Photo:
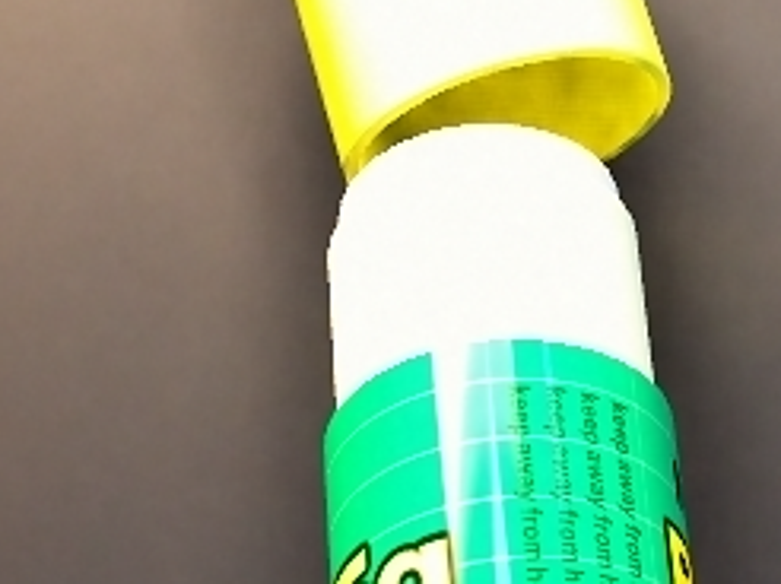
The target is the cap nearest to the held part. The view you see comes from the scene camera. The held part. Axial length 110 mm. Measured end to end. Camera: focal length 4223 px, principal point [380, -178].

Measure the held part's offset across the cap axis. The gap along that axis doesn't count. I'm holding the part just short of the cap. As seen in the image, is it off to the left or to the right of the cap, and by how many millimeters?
To the left, 4.4 mm
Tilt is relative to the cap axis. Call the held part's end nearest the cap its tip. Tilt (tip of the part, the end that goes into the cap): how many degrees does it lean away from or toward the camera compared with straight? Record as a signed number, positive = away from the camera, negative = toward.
15°
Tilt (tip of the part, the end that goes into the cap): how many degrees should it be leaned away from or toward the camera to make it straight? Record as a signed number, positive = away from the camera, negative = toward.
-15°
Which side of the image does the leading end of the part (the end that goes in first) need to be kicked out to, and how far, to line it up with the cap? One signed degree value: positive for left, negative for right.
9°
